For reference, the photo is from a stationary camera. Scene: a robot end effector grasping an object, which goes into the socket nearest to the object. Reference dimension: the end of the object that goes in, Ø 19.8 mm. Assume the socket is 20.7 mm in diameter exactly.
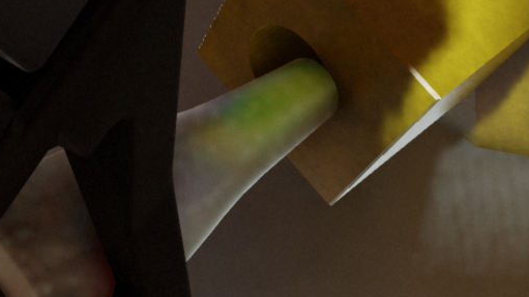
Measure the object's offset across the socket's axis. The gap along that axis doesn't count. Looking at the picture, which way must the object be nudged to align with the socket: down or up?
Up
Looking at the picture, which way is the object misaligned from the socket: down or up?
Down
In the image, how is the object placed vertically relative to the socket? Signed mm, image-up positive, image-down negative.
-4 mm
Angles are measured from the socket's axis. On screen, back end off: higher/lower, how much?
Higher, 2°
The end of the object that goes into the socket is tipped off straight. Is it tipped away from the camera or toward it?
away
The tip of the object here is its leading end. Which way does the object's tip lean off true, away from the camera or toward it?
Away
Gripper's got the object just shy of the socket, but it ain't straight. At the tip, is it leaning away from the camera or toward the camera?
Away
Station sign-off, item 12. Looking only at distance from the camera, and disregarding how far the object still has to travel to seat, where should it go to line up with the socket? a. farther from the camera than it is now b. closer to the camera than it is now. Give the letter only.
a
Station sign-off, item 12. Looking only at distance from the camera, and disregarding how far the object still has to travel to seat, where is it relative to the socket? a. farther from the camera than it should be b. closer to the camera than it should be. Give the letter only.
b
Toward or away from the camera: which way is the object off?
Toward the camera
